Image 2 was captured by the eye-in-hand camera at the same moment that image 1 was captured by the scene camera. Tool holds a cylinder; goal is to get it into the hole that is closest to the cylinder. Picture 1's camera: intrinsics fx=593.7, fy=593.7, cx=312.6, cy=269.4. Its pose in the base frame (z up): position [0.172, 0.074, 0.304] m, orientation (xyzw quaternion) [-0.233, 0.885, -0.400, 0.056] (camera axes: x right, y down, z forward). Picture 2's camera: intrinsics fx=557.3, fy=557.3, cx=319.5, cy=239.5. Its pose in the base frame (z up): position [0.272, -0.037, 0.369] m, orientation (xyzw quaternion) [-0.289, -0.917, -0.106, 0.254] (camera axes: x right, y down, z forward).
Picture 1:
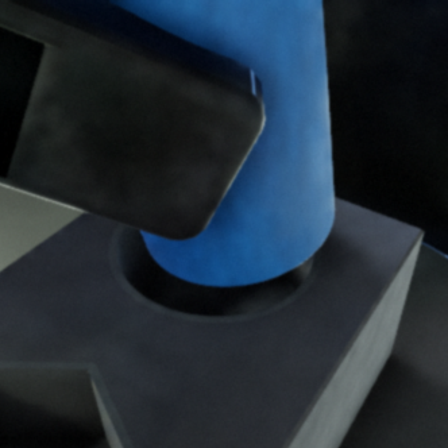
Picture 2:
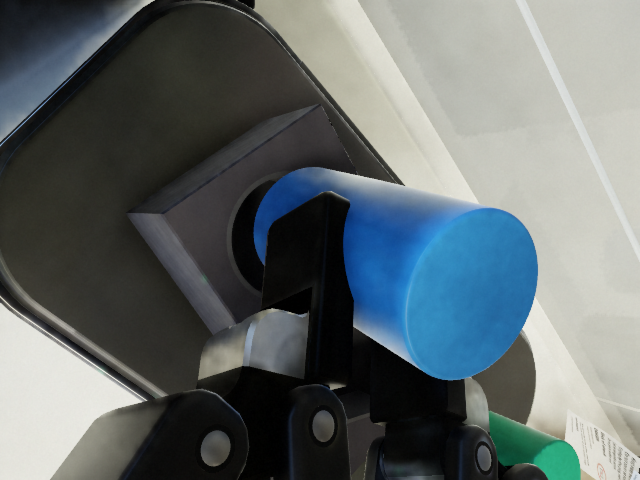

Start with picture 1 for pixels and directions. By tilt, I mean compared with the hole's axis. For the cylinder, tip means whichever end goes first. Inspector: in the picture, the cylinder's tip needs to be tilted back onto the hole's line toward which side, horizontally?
Left

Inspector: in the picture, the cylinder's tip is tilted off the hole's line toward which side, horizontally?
Right

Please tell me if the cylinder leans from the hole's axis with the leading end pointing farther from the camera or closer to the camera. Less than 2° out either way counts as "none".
Farther

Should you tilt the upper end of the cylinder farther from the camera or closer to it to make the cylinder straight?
farther

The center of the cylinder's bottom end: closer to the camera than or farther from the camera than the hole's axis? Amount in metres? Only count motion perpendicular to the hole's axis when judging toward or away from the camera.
Closer, 0.0007 m

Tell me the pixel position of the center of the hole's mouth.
[217, 245]

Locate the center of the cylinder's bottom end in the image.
[240, 218]

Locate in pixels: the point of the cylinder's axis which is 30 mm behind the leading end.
[197, 42]

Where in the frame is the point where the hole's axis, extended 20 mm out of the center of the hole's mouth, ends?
[214, 143]

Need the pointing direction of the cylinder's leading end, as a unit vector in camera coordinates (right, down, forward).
[0.09, 0.69, 0.72]

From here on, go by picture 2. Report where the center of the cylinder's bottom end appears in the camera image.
[308, 225]

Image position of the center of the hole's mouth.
[289, 237]

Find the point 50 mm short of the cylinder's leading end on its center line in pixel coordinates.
[435, 283]

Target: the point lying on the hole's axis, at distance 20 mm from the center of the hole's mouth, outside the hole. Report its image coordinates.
[329, 241]

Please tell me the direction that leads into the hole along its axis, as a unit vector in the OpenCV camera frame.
[-0.53, -0.05, 0.85]

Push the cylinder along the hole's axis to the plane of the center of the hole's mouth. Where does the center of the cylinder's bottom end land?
[296, 225]

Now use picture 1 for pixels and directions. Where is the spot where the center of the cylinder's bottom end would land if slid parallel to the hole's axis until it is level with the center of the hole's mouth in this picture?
[240, 247]

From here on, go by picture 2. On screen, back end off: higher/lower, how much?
Lower, 11.0°

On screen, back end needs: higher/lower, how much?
Higher, 11.0°
